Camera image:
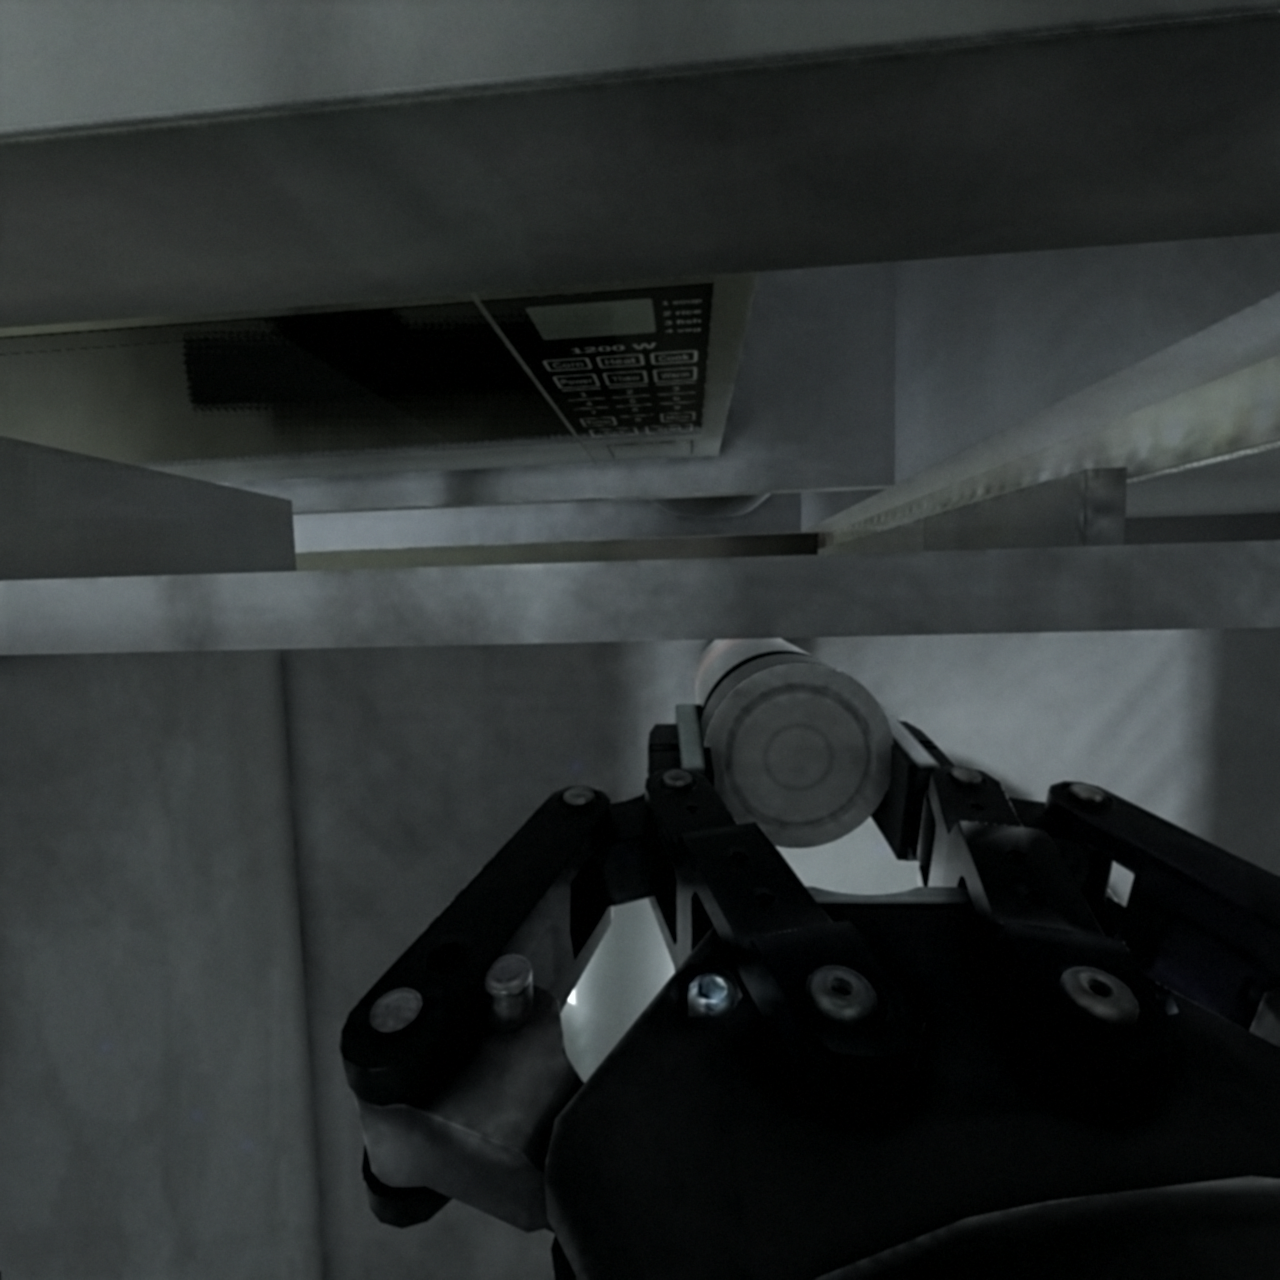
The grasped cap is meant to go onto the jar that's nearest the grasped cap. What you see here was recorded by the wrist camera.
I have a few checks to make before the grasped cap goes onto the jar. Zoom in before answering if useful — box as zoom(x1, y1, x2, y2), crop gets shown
zoom(630, 570, 940, 880)
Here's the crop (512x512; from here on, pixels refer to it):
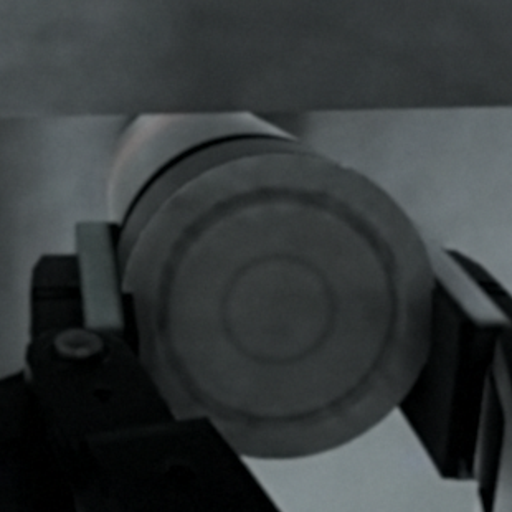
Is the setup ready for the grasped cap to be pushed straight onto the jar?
No. Tilt the grasped cap's back end 3 deg left and 3 deg toward the top of the picture, pivoting on its leading end. Then push it straight on.
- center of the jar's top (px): [250, 269]
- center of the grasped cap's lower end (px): [257, 281]
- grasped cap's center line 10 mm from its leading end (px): [273, 303]
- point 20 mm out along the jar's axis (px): [272, 303]
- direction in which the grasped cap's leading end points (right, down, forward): [0.02, -0.13, 0.99]
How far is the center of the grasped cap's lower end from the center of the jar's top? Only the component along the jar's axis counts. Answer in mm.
Can't tell exactly from nearly end-on: about 4 to 22 mm. A side view would help.
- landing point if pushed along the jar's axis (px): [249, 268]
